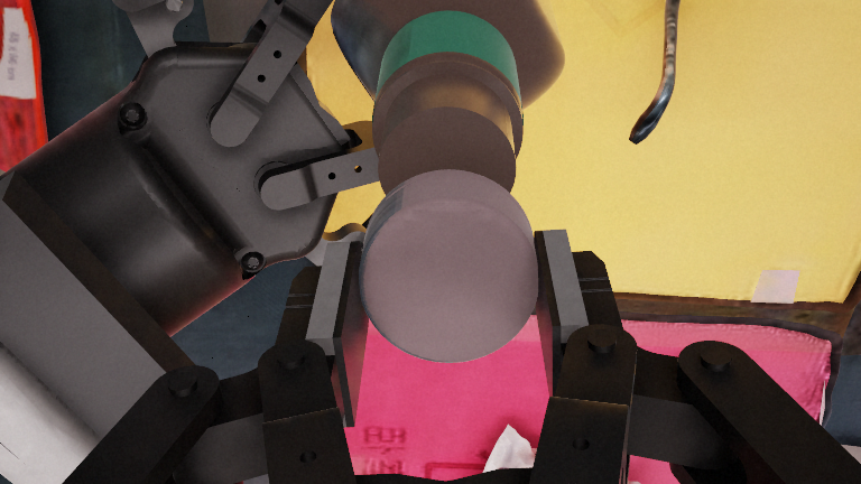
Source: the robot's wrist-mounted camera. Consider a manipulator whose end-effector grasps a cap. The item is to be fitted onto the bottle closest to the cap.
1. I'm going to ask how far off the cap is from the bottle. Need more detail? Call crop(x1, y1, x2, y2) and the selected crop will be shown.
crop(250, 30, 630, 410)
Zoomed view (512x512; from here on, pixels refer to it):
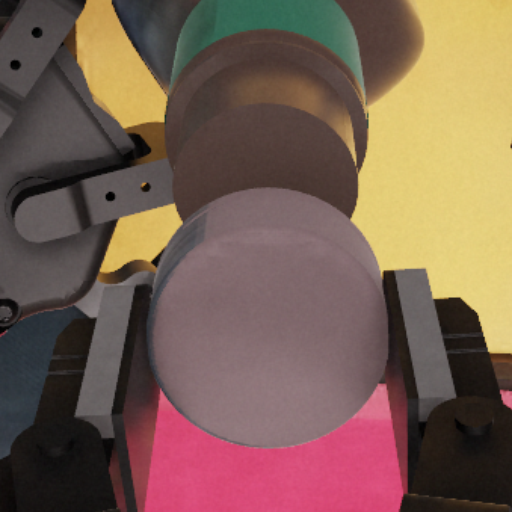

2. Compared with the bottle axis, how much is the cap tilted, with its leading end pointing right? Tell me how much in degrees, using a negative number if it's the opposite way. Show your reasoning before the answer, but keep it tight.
Leading end at (268, 296)
20 mm back along its center line: (267, 344)
If it were straight, that would be at (268, 363)
The difference has a component of 1.0 px left
At about 6.34 px/mm, that's 1.0 / 6.34 = 0.2 mm
Its rear end leans asin(0.2 / 20) = 1° that way, so its leading end points right
So: 1

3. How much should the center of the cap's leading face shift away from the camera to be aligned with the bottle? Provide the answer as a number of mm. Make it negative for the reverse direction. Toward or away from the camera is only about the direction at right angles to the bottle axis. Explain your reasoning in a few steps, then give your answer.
Leading end at (268, 296), bottle at (265, 189)
Gap along the axis ≈ 6.9 mm
Pushed straight on, it lands at (268, 275)
Its miss has a component of 85.6 px farther from the camera
Scale that way ≈ 5.03 px/mm
Offset = 85.6 / 5.03 = 17.0 mm
So: -17.0

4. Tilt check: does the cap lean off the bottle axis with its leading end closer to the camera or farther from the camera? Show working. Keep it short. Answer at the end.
If it were straight, the cap would be seen about 32° from end-on
It's seen about 22° from end-on
Its rear end leans 32 - 22 = 10° closer to the camera, so its leading end points farther from the camera
So: Farther

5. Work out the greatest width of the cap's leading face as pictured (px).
229 px

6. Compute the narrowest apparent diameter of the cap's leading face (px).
211 px
